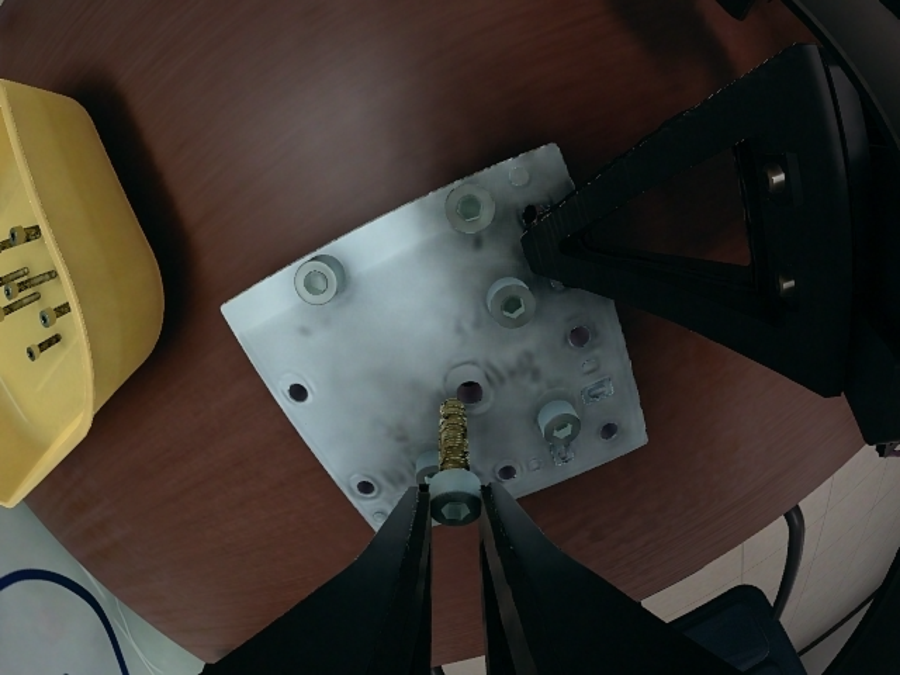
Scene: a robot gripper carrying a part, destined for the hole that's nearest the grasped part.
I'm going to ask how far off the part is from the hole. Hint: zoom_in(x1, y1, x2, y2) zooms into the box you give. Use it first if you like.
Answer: zoom_in(390, 350, 540, 500)
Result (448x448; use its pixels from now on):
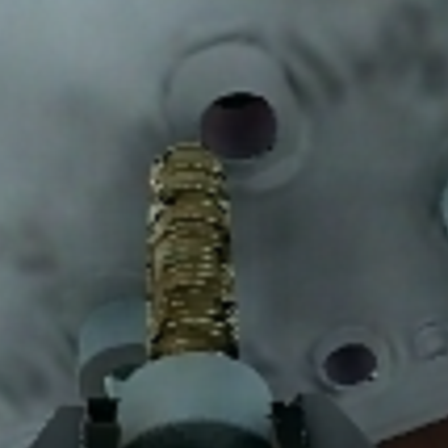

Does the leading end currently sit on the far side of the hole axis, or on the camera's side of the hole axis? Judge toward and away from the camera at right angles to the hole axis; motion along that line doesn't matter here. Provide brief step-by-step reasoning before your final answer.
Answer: Leading end at (189, 166), hole at (239, 128)
Gap along the axis ≈ 1.6 mm
Pushed straight in, it lands at (189, 158)
Its miss has a component of 25.5 px away from the camera
Scale that way ≈ 8.21 px/mm
Offset = 25.5 / 8.21 = 3.1 mm
Final answer: far side

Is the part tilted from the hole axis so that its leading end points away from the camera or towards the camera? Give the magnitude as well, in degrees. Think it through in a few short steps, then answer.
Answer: If it were straight, the part would be seen about 31° from end-on
It's seen about 33° from end-on
Its rear end leans 33 - 31 = 2° away from the camera, so its leading end points towards the camera
Final answer: towards, 2°

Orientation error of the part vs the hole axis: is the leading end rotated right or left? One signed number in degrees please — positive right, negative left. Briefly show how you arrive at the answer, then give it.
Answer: Leading end at (189, 166)
30 mm back along its center line: (195, 359)
If it were straight, that would be at (198, 350)
The difference has a component of 4.5 px left
At about 12.0 px/mm, that's 4.5 / 12.0 = 0.4 mm
Its rear end leans asin(0.4 / 30) = 1° that way, so its leading end points right
Final answer: 1

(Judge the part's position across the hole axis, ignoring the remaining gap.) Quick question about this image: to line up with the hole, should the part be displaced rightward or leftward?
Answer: It should be displaced rightward.

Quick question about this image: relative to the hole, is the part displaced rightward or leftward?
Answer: It's displaced leftward.
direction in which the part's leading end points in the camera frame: [-0.01, -0.40, 0.92]
